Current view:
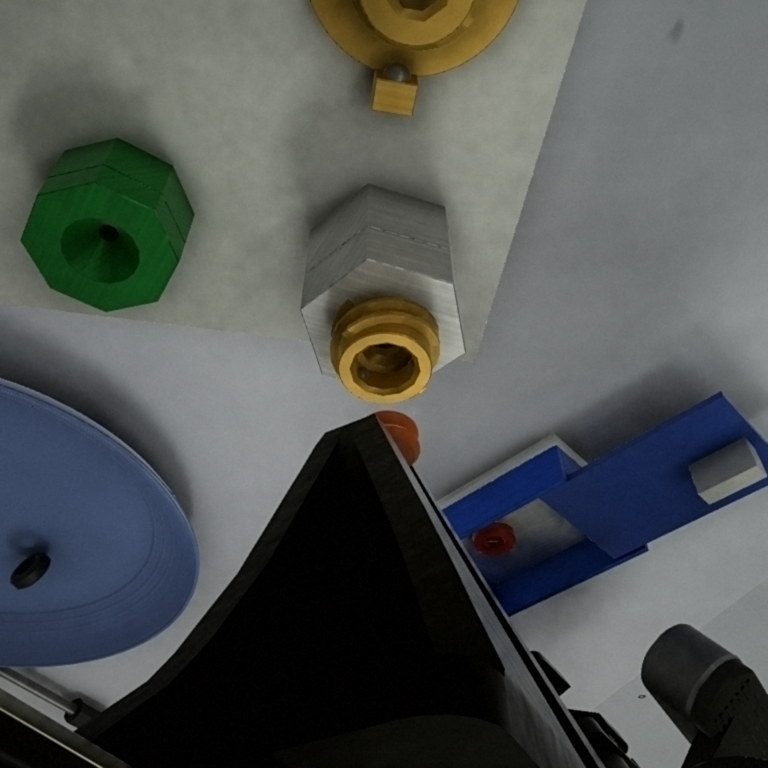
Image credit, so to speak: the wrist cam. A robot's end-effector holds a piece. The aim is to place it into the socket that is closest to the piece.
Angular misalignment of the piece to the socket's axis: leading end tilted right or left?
Left

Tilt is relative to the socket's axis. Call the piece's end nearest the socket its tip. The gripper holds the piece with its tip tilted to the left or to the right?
The tip is tilted to the left.

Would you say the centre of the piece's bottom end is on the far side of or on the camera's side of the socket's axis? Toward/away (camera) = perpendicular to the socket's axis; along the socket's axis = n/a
Camera's side

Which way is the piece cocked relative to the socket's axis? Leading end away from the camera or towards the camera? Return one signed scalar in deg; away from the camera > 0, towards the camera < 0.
1
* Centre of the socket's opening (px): (385, 369)
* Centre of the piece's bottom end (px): (385, 429)
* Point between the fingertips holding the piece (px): (378, 447)
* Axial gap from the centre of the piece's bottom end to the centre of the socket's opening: 22.8 mm
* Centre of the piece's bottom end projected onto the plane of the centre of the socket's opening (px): (385, 351)
